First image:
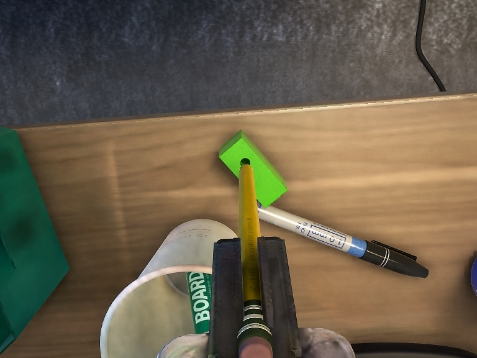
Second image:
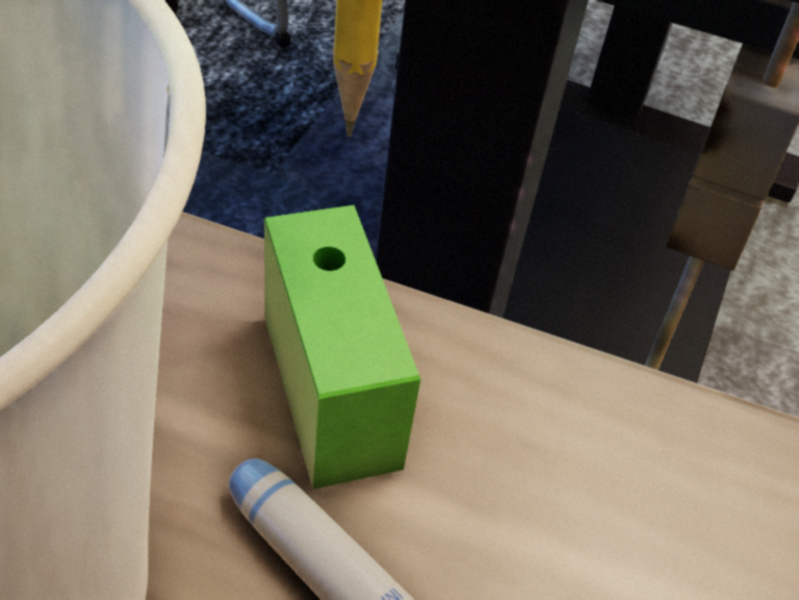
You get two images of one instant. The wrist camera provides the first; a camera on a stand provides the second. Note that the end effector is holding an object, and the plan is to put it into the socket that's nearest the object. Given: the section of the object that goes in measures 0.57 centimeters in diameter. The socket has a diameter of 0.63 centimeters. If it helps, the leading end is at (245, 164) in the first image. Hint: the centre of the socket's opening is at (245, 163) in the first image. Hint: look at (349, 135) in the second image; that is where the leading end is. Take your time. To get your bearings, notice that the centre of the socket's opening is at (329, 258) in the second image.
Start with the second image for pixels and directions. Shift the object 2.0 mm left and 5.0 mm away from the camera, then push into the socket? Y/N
No. That move goes the wrong way. Shift the object 2.0 mm left and 5.0 mm towards the camera. Then slide it straight in.

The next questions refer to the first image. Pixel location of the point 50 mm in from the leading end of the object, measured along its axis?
(247, 188)

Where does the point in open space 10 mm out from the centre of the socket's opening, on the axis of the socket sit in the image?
(245, 166)

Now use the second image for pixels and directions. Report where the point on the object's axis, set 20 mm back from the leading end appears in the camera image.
(356, 38)

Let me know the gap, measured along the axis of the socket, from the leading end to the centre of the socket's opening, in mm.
26.3 mm

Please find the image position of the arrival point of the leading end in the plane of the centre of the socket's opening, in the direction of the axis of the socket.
(340, 240)

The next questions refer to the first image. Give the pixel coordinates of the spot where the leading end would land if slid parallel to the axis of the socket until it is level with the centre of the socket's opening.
(245, 154)

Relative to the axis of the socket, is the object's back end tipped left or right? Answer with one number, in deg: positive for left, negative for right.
0
